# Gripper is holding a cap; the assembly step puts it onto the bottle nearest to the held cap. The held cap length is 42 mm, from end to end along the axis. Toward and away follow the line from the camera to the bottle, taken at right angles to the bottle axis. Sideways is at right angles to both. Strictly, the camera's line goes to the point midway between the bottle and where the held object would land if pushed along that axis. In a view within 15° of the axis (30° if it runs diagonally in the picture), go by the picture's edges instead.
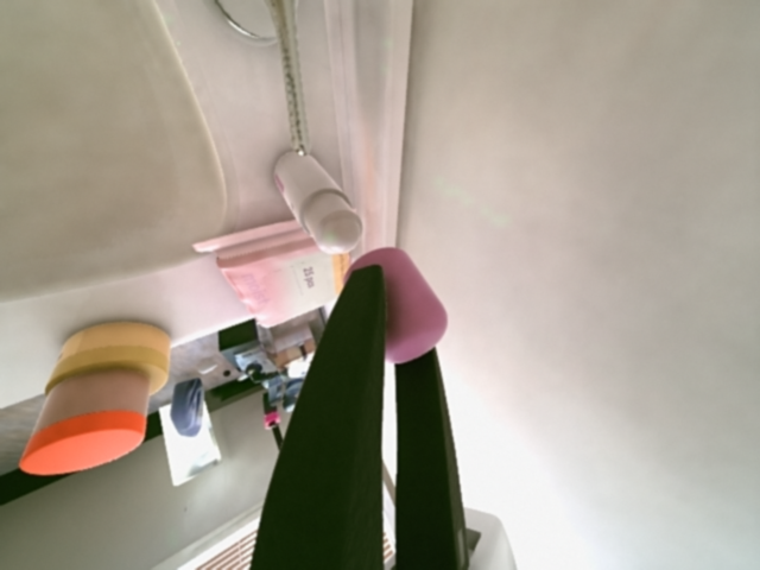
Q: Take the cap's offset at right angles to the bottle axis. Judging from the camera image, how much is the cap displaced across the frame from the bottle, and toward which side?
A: 3 mm toward the right

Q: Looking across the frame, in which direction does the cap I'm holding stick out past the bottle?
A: To the right.

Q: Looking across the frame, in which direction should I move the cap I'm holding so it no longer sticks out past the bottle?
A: To the left.

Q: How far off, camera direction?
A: 2 mm too far from the camera.

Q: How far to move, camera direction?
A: 2 mm toward the camera.

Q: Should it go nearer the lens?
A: Yes

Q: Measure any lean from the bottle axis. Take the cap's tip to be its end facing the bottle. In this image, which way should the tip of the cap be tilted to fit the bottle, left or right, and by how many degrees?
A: Left, 6.6 degrees
